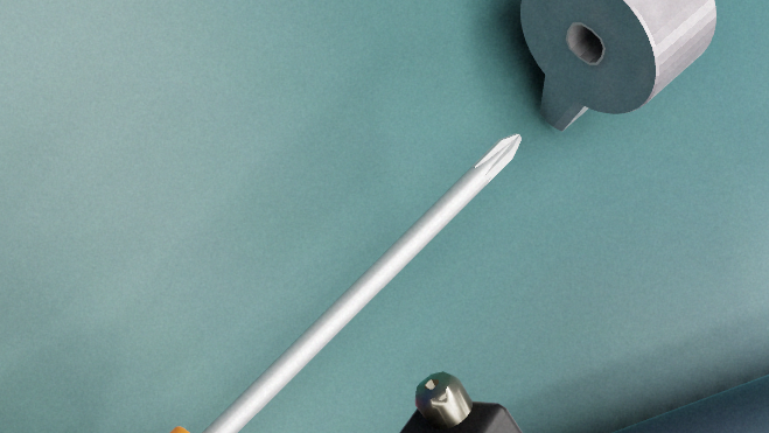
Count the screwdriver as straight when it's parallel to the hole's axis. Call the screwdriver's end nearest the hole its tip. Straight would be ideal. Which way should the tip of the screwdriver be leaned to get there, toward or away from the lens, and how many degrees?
Away from the lens, 6°

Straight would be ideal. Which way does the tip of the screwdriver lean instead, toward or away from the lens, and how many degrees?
Toward the lens, 6°

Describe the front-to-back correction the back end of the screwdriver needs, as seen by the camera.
Leaning toward the camera

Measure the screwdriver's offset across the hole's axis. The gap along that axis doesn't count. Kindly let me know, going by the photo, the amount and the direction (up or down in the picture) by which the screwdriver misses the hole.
Down, 5 mm

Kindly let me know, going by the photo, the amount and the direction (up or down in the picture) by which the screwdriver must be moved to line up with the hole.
Up, 5 mm

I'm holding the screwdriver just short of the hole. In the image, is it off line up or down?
down

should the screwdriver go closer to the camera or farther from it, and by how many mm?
farther from the camera, 8 mm

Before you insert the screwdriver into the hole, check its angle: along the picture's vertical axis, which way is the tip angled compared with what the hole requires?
Up
